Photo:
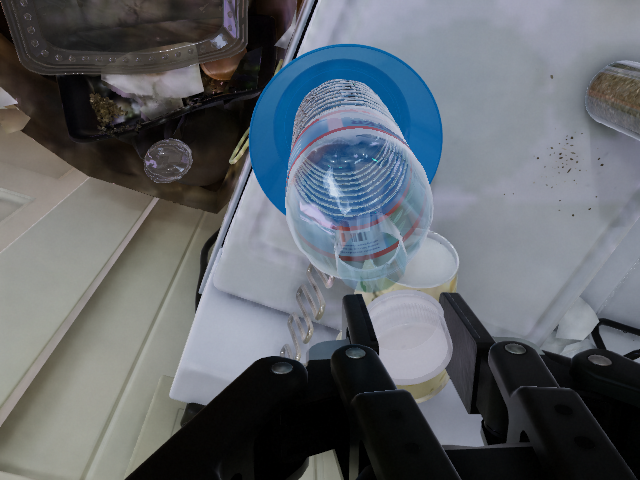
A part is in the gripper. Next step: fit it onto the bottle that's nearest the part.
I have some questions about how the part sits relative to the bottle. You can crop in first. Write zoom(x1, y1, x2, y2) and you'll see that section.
zoom(300, 190, 500, 390)
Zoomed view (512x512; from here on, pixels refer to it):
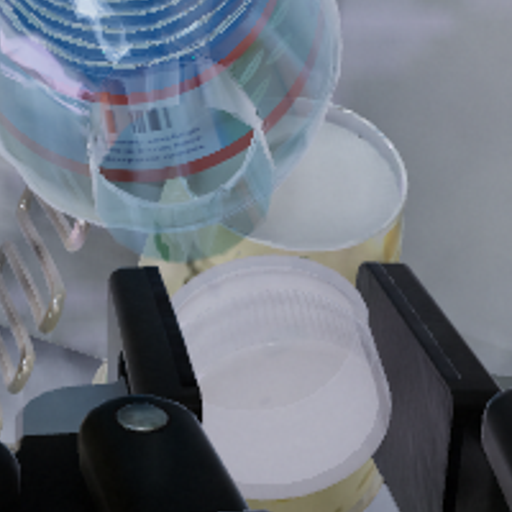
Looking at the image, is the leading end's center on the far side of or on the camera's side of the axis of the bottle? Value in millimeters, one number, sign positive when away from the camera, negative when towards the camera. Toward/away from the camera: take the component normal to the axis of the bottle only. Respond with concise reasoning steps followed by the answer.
Leading end at x=259, y=342, bottle at x=184, y=186
Gap along the axis ≈ 15.1 mm
Pushed straight on, it lands at x=240, y=278
Its miss has a component of 103.3 px away from the camera
Scale that way ≈ 6.27 px/mm
Offset = 103.3 / 6.27 = 16.5 mm
So: 16.5
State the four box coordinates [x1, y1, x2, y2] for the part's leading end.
[150, 254, 370, 423]
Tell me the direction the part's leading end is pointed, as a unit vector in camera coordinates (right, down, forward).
[-0.03, -0.53, 0.85]
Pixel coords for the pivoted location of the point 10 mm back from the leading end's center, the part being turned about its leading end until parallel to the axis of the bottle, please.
x=274, y=391
